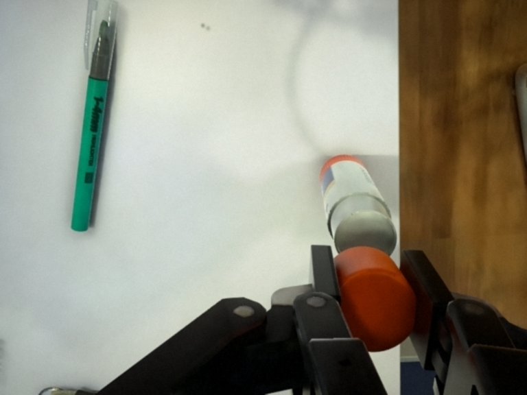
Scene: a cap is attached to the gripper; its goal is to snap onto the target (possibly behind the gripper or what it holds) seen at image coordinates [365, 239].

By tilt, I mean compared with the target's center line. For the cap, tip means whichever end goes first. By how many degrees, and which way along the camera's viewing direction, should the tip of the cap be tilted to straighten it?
6° toward the camera
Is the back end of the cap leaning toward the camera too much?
Yes
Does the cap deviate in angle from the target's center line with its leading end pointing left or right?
left
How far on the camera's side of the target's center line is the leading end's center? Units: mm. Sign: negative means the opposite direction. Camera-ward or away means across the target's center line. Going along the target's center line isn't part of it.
-8
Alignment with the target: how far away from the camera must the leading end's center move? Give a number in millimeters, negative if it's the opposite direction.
-8
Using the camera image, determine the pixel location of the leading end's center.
(361,283)
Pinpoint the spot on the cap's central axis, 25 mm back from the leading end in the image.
(373,312)
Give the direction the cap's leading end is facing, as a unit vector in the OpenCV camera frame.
[0.06, -0.17, 0.98]
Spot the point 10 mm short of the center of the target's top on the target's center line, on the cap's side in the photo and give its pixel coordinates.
(369,249)
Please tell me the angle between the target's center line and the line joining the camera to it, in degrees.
23 degrees
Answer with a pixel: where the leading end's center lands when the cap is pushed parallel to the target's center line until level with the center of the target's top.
(355,261)
